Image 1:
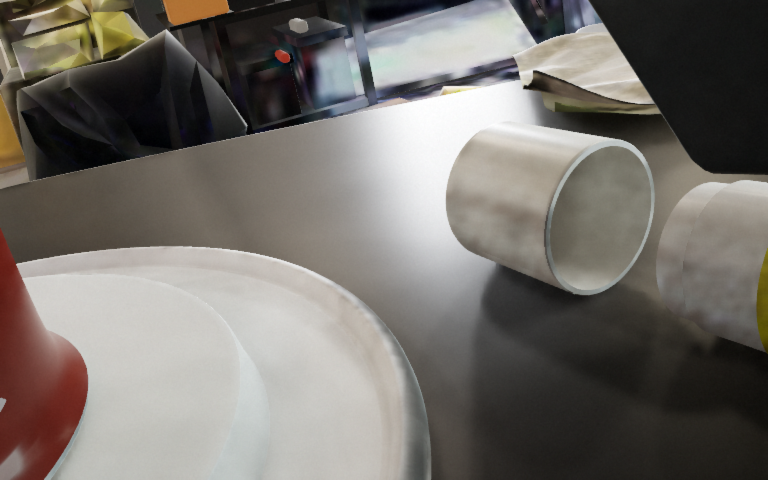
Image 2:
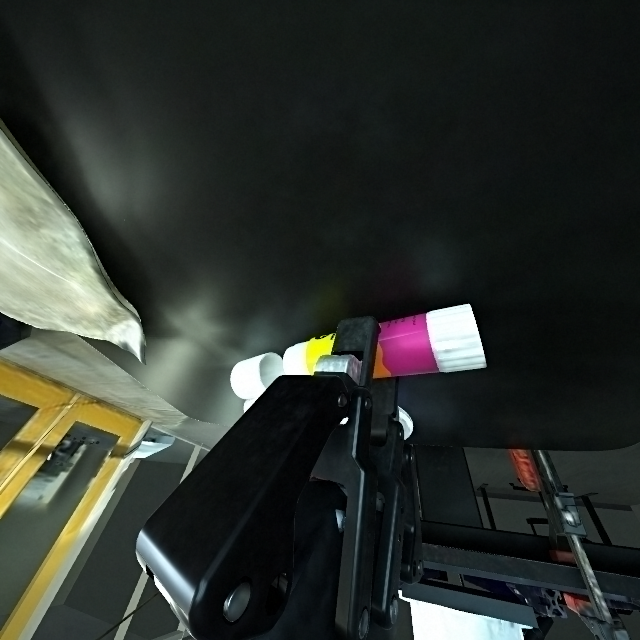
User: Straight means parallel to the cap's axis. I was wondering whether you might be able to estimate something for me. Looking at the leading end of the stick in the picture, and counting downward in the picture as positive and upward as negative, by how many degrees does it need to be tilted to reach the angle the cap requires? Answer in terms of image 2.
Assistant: +4°
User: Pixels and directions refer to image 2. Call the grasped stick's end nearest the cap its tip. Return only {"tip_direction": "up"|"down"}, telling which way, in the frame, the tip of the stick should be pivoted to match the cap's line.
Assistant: {"tip_direction": "down"}
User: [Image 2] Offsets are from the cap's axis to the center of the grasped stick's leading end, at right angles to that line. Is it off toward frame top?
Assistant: Yes
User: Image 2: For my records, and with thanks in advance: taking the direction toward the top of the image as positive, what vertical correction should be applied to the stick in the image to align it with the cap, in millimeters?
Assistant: -2.7 mm
